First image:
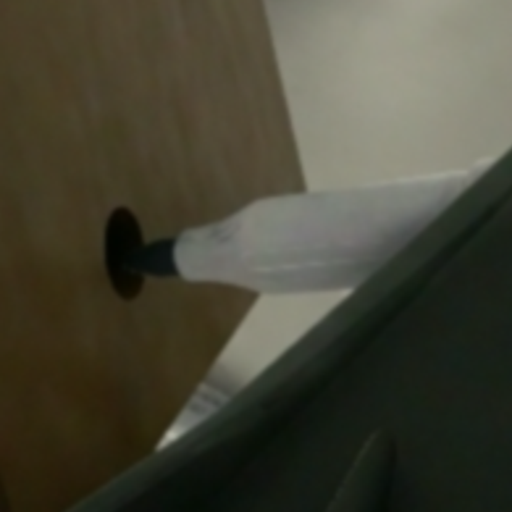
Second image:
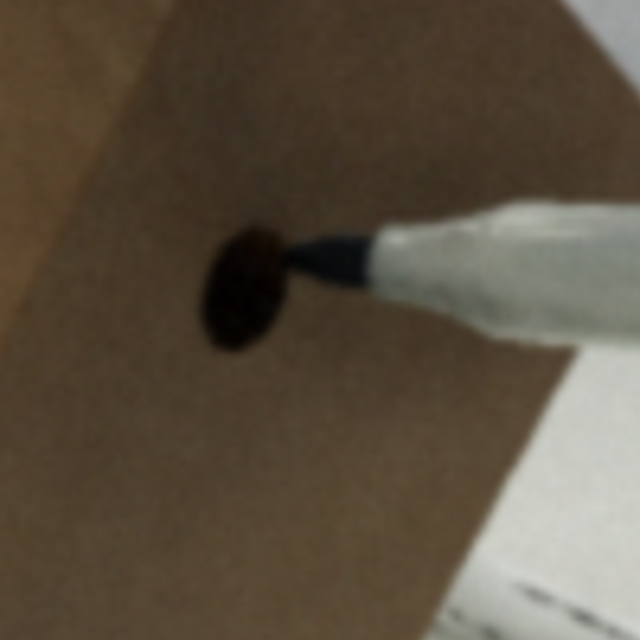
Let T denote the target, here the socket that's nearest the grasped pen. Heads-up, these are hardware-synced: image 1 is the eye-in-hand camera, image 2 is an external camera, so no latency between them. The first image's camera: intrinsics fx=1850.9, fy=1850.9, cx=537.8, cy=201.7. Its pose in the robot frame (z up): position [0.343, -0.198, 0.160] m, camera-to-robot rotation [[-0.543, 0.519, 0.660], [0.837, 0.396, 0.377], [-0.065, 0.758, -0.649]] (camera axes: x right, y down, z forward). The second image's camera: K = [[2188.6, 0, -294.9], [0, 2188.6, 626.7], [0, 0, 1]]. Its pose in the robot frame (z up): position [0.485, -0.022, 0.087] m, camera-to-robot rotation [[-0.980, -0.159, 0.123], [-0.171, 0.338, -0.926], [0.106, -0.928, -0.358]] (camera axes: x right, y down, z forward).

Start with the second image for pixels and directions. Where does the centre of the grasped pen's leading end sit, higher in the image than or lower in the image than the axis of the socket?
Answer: Higher

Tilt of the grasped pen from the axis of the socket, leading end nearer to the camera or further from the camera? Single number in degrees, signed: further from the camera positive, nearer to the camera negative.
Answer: -9.0

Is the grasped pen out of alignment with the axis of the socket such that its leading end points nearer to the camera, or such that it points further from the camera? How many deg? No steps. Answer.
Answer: 9.0° nearer

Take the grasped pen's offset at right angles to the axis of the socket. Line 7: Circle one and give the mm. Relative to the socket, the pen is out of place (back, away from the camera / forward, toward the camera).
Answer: Back, away from the camera, 1 mm

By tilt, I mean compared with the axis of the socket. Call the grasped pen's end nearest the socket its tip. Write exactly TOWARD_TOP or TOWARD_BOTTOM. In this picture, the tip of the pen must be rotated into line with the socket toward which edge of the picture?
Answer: TOWARD_TOP

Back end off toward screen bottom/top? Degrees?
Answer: Toward screen top, 11.2°
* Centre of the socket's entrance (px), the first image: (125, 253)
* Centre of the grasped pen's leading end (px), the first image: (124, 262)
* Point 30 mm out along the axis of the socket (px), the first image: (455, 221)
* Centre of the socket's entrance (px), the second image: (246, 289)
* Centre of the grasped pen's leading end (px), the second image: (282, 256)
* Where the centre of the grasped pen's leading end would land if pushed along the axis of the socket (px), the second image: (269, 252)
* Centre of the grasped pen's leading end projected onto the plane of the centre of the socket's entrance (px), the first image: (112, 263)
